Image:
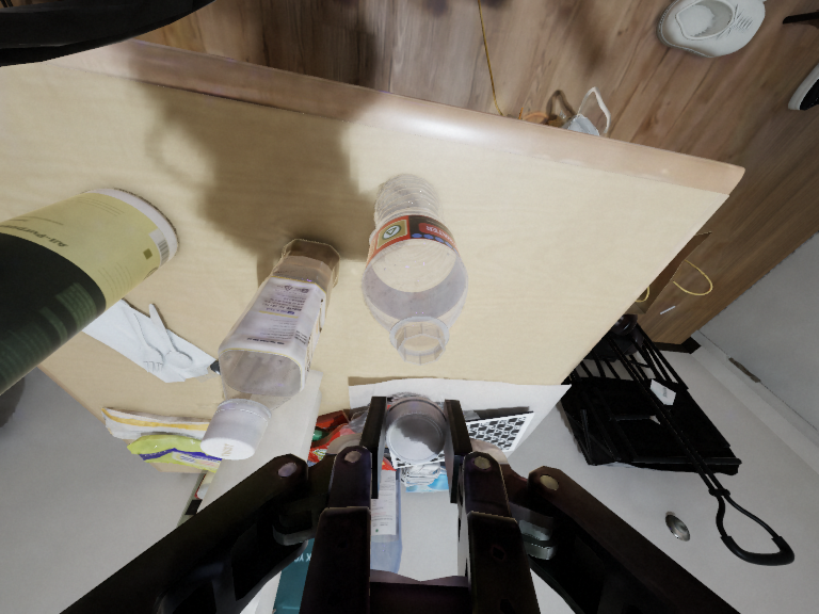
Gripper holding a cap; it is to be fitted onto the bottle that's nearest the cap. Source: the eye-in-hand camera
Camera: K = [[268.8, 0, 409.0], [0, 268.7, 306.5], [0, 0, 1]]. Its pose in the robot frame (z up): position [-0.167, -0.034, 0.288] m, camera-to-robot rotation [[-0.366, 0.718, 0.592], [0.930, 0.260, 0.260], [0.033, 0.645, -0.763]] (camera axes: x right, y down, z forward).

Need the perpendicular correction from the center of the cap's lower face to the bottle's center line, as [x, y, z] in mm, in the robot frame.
[-20.0, -3.2, 0.0]
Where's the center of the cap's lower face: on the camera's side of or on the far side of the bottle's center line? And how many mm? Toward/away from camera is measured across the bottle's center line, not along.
19.4 mm to the far side
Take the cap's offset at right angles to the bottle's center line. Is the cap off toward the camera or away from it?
away
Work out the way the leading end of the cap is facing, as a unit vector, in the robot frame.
[0.47, 0.24, -0.85]
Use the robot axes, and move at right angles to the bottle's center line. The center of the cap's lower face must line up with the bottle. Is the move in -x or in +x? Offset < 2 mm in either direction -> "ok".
-x
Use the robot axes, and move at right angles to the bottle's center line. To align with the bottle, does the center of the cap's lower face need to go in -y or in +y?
-y
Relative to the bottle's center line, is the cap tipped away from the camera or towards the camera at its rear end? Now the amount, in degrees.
32° towards
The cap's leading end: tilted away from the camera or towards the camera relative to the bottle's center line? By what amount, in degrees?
32° away
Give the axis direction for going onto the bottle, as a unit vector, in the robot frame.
[0.00, 0.00, -1.00]
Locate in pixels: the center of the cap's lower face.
[414, 423]
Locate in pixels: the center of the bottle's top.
[421, 350]
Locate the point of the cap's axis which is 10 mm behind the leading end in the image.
[414, 437]
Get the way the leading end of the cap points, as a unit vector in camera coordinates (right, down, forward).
[0.02, -0.15, 0.99]
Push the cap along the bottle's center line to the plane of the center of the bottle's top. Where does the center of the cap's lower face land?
[412, 374]
